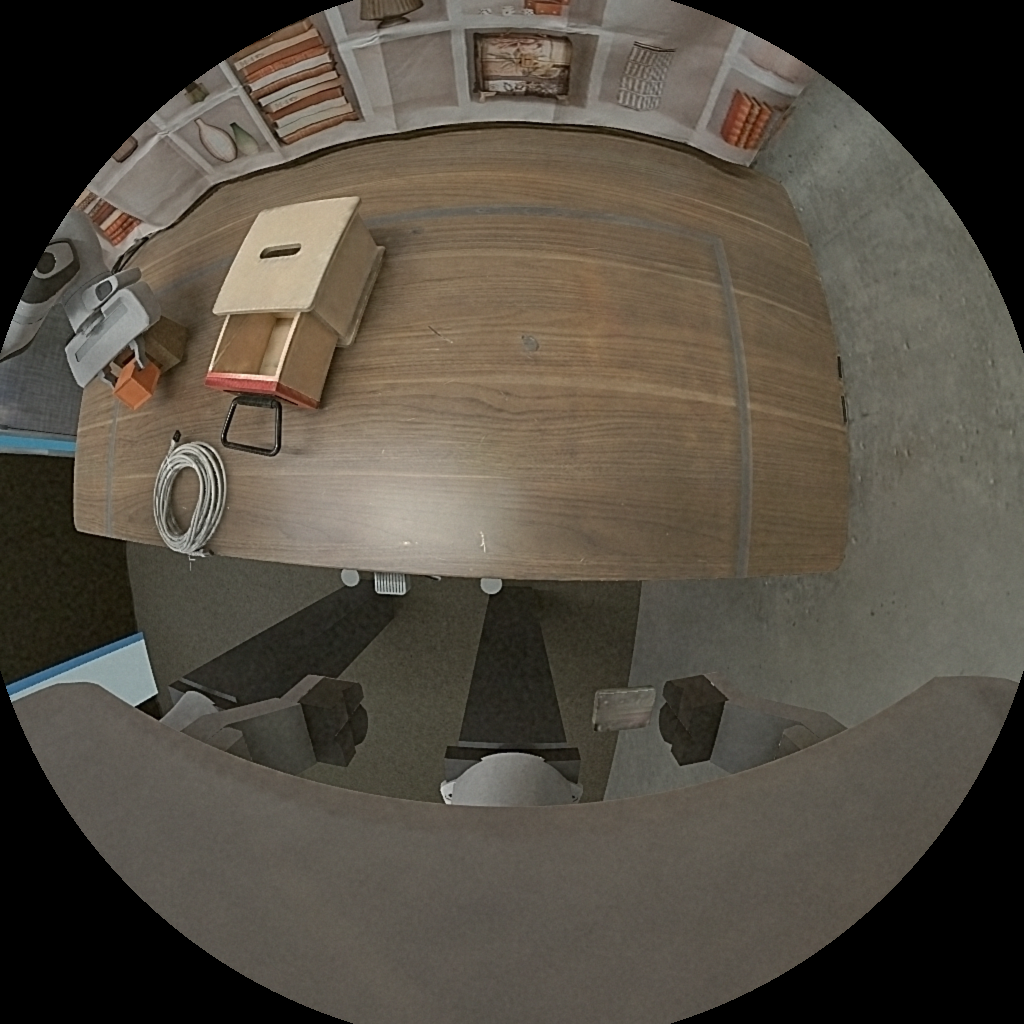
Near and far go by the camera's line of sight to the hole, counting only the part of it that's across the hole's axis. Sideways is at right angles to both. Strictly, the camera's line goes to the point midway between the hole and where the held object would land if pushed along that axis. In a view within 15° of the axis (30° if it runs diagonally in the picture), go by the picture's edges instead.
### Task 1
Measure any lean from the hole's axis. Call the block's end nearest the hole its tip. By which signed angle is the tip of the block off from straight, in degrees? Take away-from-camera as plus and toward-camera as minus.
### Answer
+9°
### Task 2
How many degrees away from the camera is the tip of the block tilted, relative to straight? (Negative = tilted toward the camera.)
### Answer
9°
